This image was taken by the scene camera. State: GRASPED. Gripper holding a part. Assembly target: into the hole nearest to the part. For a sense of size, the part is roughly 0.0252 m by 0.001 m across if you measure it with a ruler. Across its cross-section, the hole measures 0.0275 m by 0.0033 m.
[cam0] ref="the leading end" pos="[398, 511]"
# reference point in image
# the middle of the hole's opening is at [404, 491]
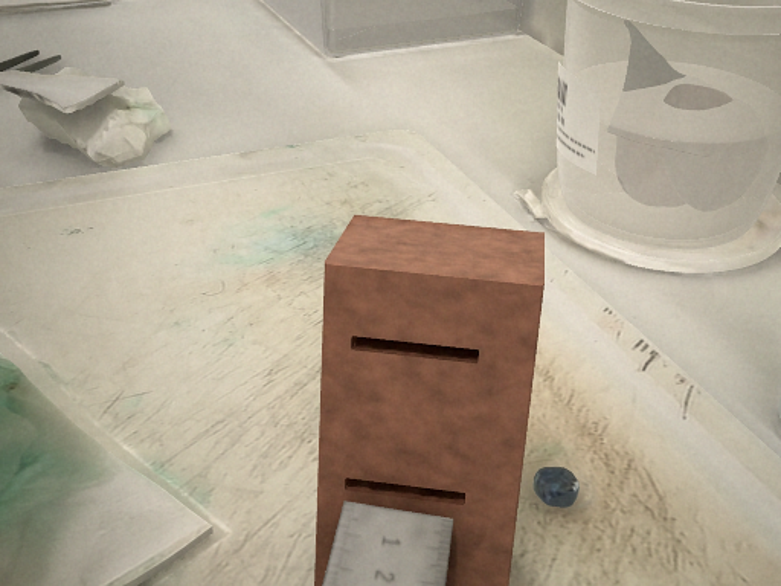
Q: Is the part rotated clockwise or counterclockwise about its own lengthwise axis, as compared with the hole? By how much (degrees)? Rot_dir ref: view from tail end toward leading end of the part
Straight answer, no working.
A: 3.3° clockwise
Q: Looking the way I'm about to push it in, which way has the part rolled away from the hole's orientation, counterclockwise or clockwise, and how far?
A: Clockwise, 3.3°.
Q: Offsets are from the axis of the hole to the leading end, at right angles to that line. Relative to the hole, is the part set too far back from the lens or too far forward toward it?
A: Too far back from the lens, 4 mm.
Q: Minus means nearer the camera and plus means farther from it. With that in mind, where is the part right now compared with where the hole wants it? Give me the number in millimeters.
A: +4 mm
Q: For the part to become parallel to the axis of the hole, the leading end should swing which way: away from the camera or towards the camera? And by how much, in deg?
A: 9.8° away
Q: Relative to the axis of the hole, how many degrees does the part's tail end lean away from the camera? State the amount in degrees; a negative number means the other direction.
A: 9.8
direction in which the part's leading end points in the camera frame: [0.14, -0.51, 0.85]
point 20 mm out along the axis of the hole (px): [392, 543]
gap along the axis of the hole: 2 mm
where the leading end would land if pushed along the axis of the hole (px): [399, 506]
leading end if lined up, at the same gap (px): [403, 495]
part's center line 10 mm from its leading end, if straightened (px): [392, 536]
